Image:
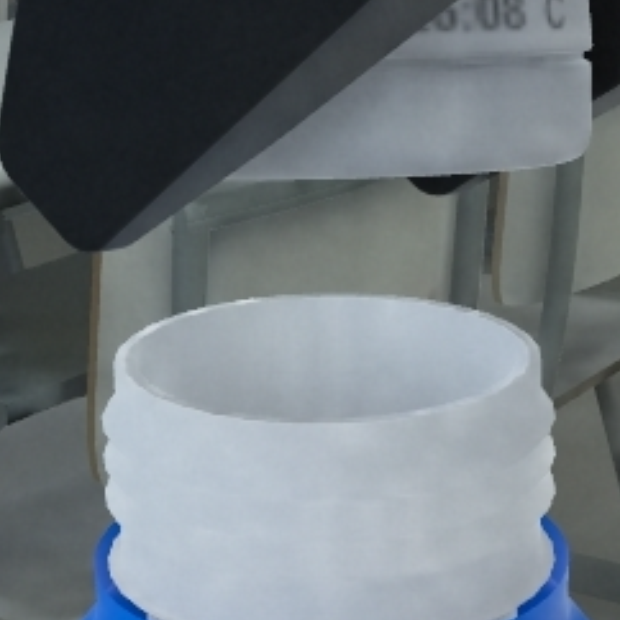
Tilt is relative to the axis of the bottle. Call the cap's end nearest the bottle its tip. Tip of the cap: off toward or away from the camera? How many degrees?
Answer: Toward, 9°
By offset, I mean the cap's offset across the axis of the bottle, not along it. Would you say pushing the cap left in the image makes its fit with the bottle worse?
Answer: Yes
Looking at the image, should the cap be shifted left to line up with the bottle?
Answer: No
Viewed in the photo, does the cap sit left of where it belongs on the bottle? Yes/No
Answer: Yes
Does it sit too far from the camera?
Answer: No.
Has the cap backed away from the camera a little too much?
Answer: No
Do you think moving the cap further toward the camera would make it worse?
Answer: Yes
